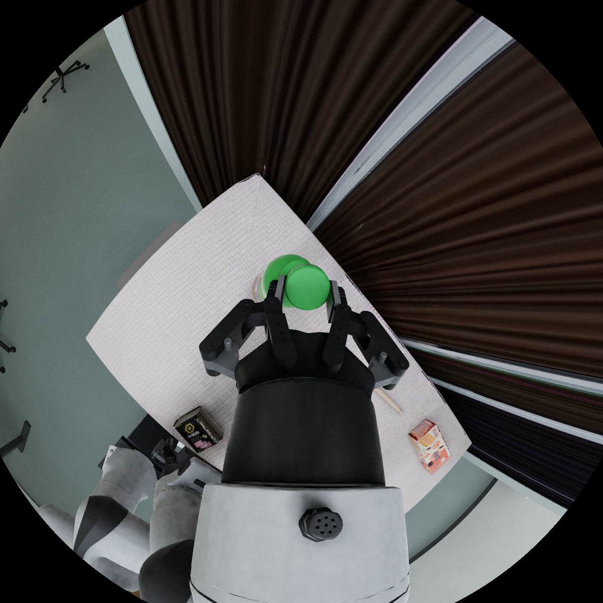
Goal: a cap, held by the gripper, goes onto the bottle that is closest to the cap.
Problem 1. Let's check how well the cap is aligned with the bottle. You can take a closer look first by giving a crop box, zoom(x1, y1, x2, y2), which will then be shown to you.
zoom(260, 250, 360, 350)
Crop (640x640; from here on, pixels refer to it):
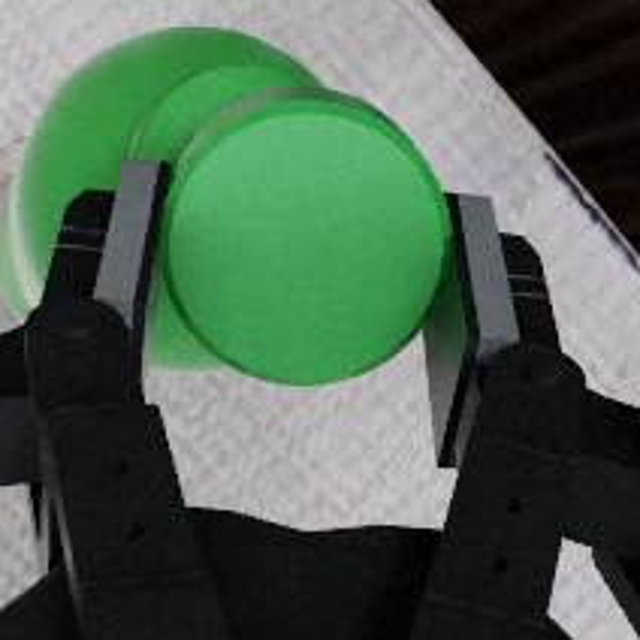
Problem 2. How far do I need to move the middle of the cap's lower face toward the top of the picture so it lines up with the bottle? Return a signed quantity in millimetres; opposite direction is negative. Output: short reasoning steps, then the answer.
Leading end at (301, 221), bottle at (246, 171)
Gap along the axis ≈ 10.0 mm
Pushed straight on, it lands at (286, 226)
Its miss has a component of 54.1 px toward the bottom of the picture
Scale that way ≈ 6.54 px/mm
Offset = 54.1 / 6.54 = 8.3 mm
Final answer: 8.3
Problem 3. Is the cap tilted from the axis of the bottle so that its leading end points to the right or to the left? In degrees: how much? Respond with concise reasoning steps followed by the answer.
Leading end at (301, 221)
10 mm back along its center line: (304, 236)
If it were straight, that would be at (318, 217)
The difference has a component of 12.9 px to the left
At about 6.95 px/mm, that's 12.9 / 6.95 = 1.9 mm
Its back end leans asin(1.9 / 10) = 11° that way, so its leading end points to the right
Final answer: Right, 11°
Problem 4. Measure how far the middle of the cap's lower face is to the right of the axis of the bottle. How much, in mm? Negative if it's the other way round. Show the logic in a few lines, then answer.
Leading end at (301, 221), bottle at (246, 171)
Gap along the axis ≈ 10.0 mm
Pushed straight on, it lands at (286, 226)
Its miss has a component of 39.5 px to the right
Scale that way ≈ 6.42 px/mm
Offset = 39.5 / 6.42 = 6.2 mm
Final answer: 6.2
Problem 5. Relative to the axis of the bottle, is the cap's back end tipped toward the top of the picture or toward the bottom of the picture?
Down
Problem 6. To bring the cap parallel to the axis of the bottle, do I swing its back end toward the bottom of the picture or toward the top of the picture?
Up
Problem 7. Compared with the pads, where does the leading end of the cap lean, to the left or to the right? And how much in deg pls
0°
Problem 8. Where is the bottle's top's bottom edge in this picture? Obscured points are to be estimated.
(246, 280)
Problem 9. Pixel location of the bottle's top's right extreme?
(352, 173)
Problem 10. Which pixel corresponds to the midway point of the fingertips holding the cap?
(299, 250)
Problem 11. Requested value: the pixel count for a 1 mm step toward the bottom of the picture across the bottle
6.5
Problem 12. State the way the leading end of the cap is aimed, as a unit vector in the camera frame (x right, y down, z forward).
[-0.02, -0.28, 0.96]
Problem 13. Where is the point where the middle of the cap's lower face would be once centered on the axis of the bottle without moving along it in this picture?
(260, 164)
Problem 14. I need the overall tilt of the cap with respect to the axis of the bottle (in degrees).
19°
